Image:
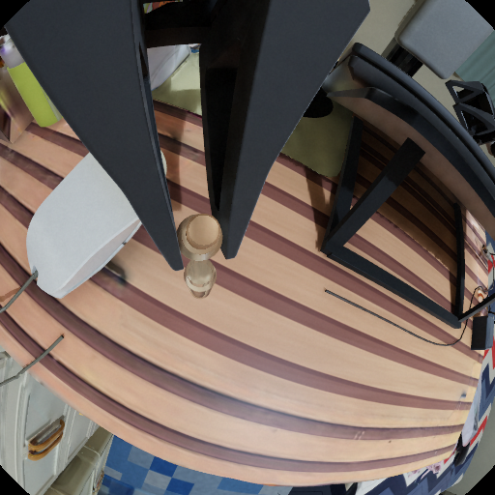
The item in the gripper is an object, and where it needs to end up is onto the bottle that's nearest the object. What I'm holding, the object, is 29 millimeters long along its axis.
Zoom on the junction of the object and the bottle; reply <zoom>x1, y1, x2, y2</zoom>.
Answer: <zoom>90, 150, 280, 340</zoom>
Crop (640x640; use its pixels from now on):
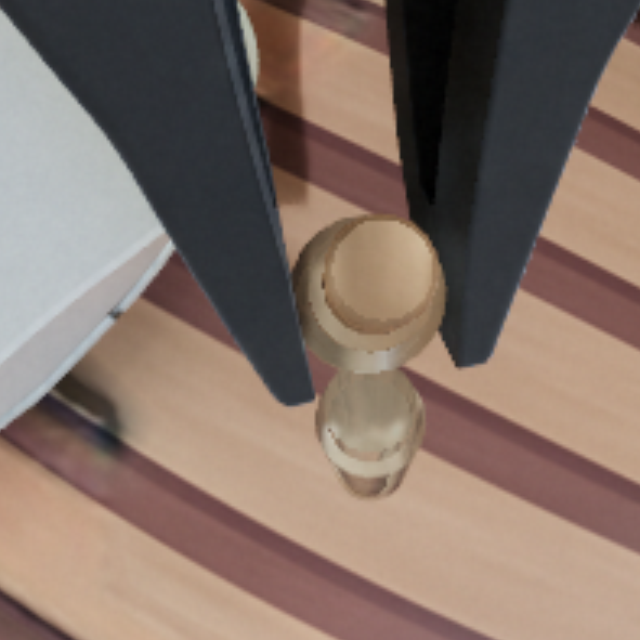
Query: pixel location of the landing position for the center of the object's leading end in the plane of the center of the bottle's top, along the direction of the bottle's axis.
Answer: (360, 326)
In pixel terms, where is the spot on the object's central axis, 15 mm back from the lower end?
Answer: (369, 290)
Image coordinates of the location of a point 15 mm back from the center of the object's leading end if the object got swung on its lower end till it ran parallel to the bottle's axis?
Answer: (360, 252)
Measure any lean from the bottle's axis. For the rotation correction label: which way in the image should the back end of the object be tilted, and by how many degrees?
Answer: Left, 4°
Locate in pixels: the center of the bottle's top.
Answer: (370, 405)
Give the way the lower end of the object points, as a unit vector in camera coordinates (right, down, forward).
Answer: [-0.27, 0.05, 0.96]
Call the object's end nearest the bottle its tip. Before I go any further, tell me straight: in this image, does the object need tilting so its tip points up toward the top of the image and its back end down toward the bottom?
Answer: No
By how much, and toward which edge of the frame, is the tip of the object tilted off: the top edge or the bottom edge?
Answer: 13° toward the top edge
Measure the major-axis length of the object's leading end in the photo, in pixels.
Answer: 134
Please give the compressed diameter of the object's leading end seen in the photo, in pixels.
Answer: 131
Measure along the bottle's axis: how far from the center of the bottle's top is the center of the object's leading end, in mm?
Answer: Unclear from nearly end-on: roughly 1 to 12 mm. A side view would help.
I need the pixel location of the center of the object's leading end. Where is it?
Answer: (360, 305)
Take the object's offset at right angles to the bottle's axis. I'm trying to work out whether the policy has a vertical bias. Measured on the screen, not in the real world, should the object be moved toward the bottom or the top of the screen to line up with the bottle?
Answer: Bottom
